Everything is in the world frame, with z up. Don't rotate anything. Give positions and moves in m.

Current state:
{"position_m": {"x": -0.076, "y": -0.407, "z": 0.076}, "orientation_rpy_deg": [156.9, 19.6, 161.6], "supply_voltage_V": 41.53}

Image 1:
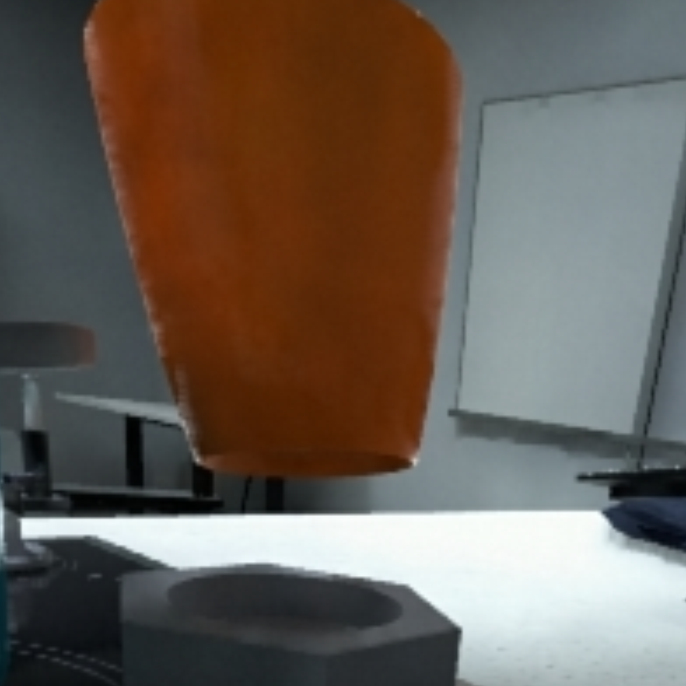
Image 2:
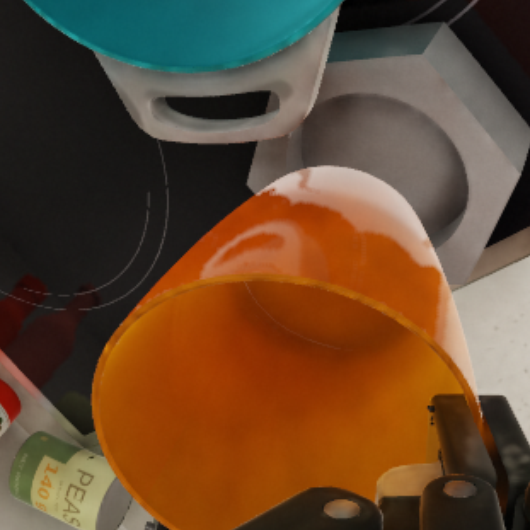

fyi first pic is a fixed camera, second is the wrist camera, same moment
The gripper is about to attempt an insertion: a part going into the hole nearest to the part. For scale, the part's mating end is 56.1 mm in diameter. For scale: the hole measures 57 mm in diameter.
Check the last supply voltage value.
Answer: 41.53 V
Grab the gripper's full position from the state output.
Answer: {"x": -0.076, "y": -0.407, "z": 0.076}
